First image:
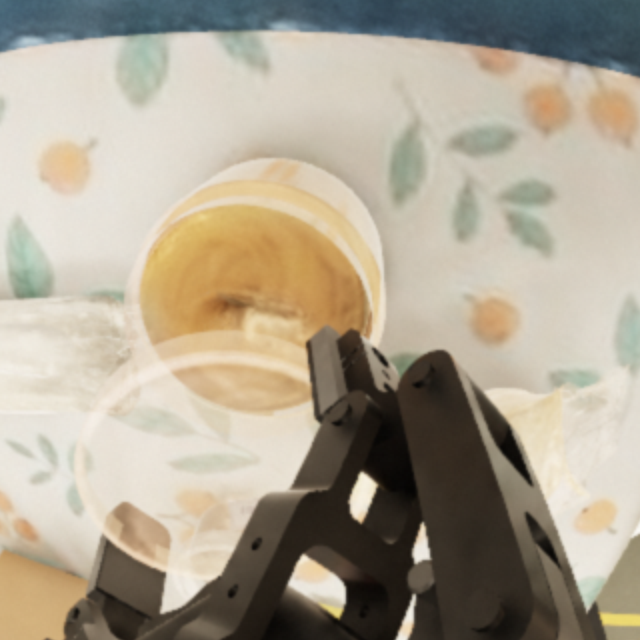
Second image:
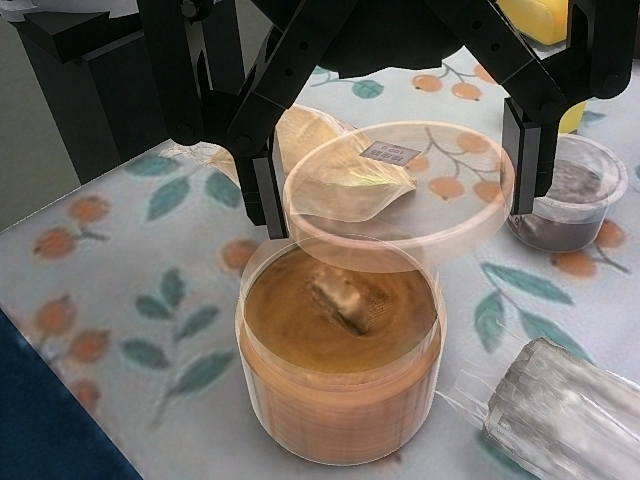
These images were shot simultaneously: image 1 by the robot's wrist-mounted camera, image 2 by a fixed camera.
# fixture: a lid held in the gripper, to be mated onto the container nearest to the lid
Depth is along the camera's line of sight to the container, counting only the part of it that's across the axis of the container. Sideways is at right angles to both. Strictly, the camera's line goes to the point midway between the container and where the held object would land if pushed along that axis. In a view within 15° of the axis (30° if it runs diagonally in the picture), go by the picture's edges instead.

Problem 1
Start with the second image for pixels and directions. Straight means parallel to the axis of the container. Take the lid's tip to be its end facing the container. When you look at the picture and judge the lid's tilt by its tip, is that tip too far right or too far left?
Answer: The tip is too far right.
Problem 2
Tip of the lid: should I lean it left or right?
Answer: Left.
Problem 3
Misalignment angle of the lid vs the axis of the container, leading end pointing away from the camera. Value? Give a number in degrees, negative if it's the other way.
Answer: -9
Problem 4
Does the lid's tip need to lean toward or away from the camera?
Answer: It needs to lean away from the camera.
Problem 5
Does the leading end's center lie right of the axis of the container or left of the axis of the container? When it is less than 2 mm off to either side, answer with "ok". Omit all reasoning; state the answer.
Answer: right
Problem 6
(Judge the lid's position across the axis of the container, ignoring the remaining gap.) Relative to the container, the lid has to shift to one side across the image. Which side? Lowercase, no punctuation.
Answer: left
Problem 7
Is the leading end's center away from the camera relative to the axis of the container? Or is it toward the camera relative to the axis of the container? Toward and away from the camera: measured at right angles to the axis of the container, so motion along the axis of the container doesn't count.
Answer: away
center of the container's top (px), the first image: (249, 314)
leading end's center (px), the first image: (225, 461)
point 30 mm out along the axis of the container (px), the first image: (227, 358)
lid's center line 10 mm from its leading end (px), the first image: (225, 484)
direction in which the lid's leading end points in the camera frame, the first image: [-0.05, -0.54, 0.84]
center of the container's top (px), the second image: (339, 303)
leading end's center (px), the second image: (395, 198)
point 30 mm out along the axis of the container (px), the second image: (338, 252)
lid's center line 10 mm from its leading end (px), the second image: (393, 175)
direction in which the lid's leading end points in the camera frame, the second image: [0.17, 0.78, 0.60]
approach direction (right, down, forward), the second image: [0.03, 0.67, 0.74]
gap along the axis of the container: 34.9 mm
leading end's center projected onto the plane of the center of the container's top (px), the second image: (390, 260)
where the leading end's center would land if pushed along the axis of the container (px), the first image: (248, 398)
